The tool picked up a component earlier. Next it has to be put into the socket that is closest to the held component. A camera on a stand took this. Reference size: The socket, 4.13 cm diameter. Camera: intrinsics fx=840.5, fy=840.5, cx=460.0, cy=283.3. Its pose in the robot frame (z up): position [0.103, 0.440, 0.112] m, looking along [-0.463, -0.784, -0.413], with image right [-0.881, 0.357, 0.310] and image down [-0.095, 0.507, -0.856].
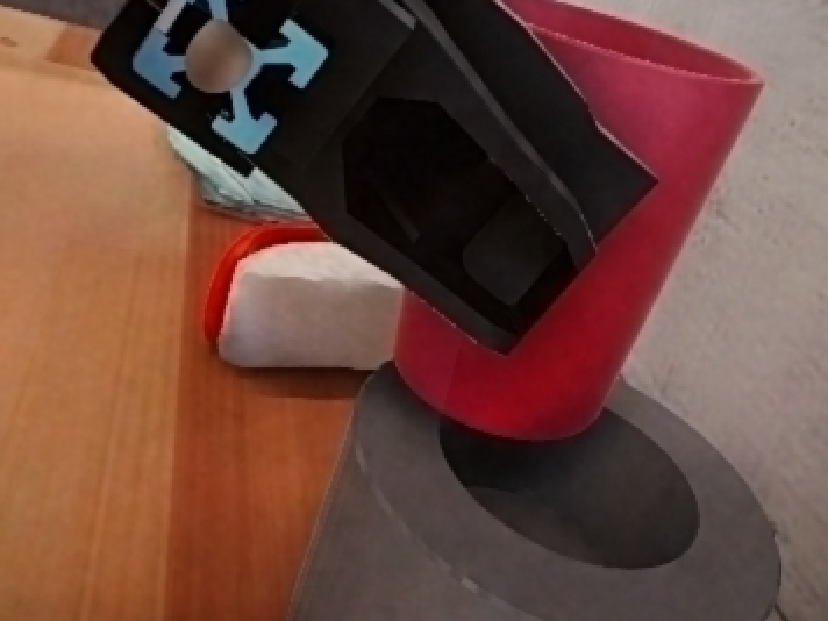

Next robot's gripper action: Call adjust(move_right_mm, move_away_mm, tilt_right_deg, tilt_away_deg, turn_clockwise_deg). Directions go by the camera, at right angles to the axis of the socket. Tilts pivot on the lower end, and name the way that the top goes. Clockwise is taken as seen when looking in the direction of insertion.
adjust(15.5, -6.7, 3, 1, 0)
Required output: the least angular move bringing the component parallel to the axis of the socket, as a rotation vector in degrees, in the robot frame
[-1, -3, 0]
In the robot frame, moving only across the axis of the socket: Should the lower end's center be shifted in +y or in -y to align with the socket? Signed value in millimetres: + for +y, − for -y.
+15
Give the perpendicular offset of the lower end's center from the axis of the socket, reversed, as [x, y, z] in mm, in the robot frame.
[-7.7, 15.0, 0.0]
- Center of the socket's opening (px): (569, 462)
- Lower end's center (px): (496, 375)
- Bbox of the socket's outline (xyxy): [438, 380, 698, 568]
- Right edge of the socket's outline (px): (699, 522)
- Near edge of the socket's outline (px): (542, 546)
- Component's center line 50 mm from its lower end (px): (599, 65)
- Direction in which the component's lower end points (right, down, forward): [-0.26, 0.87, 0.42]
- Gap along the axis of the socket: 5 mm
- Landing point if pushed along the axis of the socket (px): (486, 399)
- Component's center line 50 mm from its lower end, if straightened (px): (618, 71)
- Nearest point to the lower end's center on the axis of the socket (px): (580, 438)
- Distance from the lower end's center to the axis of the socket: 17 mm
